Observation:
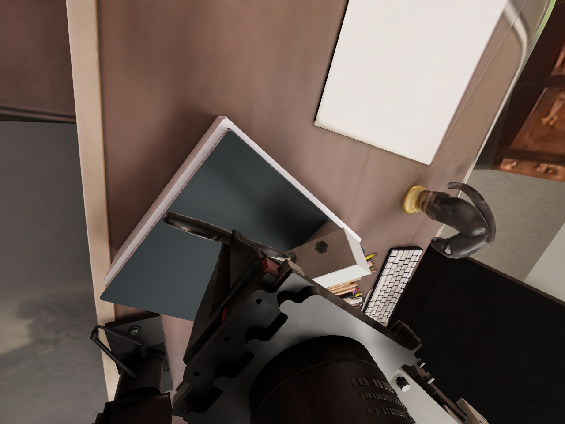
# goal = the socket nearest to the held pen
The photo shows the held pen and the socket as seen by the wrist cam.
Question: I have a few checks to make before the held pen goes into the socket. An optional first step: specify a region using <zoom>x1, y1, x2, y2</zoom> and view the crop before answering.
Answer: <zoom>240, 200, 340, 300</zoom>
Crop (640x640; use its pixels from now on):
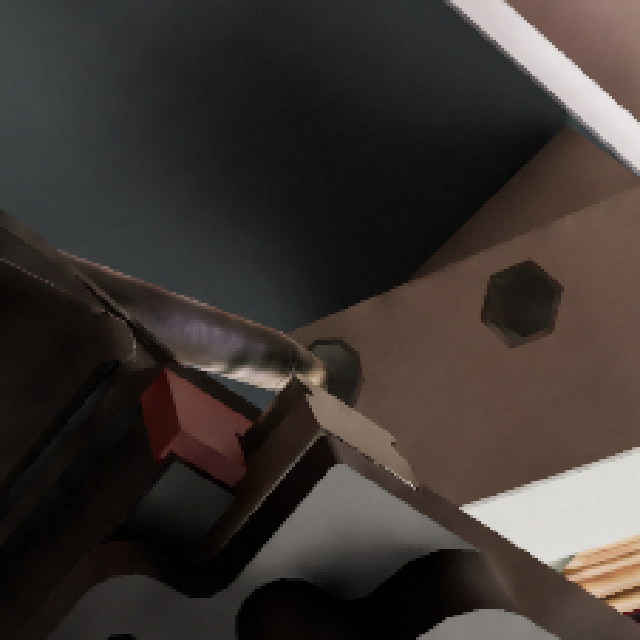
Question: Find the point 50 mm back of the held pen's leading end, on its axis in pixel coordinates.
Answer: [152, 319]
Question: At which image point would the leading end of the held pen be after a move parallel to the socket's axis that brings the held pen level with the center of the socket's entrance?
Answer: [333, 381]
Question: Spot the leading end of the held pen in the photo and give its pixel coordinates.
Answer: [325, 377]
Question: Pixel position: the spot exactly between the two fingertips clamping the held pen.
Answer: [13, 280]
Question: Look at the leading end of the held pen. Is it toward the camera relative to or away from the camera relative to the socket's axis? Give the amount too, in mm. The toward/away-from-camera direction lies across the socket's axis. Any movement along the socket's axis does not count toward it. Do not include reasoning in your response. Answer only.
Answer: Toward, 1.8 mm
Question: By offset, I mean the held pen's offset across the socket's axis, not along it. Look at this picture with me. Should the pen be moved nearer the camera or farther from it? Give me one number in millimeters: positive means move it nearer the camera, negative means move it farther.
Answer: -1.8 mm
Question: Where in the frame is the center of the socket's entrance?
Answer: [324, 381]
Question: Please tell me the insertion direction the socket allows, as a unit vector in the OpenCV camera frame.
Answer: [0.55, 0.37, 0.74]
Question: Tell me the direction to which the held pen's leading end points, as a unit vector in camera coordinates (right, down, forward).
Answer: [0.55, 0.35, 0.76]
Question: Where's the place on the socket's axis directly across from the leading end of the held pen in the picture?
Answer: [316, 378]
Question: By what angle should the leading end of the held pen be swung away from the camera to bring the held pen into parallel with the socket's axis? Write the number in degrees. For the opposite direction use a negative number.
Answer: -1
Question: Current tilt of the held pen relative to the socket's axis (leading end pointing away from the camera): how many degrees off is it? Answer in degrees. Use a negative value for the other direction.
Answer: 1
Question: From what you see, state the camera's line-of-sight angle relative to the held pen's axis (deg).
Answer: 33 degrees
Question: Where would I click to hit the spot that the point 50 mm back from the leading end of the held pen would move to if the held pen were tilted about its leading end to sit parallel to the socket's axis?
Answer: [151, 310]
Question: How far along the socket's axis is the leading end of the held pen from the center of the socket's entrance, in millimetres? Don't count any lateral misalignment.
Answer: 2.8 mm
